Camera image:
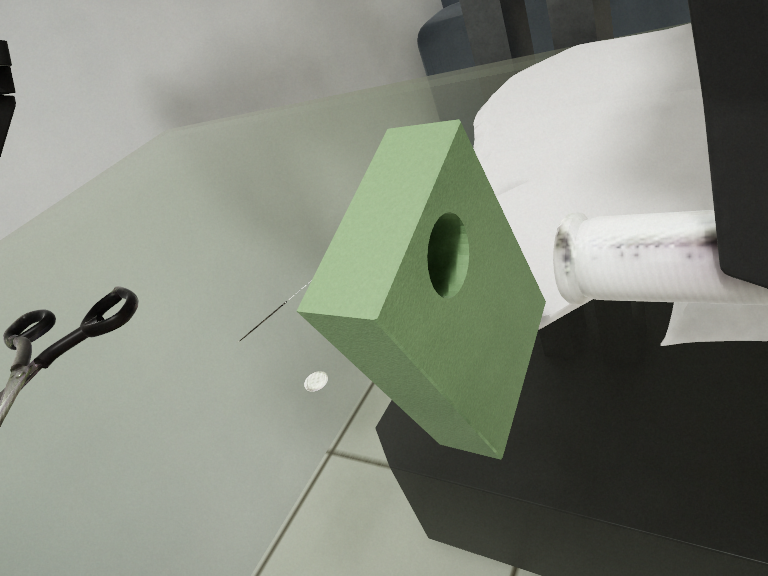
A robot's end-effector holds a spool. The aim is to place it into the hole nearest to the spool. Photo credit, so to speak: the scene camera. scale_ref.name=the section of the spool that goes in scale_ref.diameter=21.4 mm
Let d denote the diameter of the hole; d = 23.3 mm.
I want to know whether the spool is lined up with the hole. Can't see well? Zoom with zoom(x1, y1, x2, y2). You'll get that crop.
zoom(378, 100, 768, 490)
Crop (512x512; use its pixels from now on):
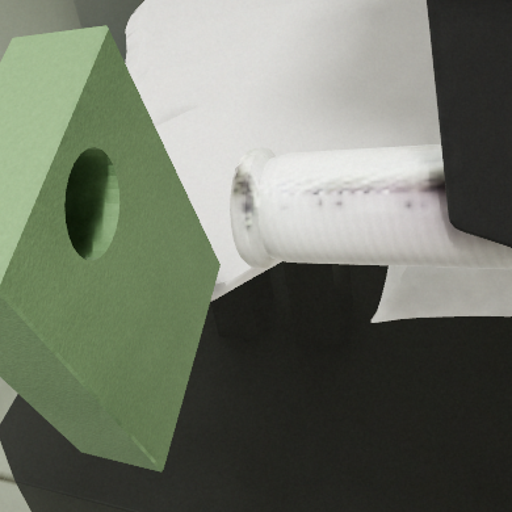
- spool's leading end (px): (250, 208)
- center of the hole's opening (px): (93, 204)
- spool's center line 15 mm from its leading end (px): (338, 206)
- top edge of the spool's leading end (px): (250, 148)
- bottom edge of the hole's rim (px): (92, 260)
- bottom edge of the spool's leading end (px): (250, 268)
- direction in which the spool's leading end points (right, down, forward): [-0.79, -0.01, 0.61]
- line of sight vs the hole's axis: 61°
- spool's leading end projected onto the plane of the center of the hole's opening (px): (92, 204)

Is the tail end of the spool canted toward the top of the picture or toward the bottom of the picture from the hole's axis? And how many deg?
up, 3°

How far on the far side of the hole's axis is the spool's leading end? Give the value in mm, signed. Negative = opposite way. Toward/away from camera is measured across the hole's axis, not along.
-0.5
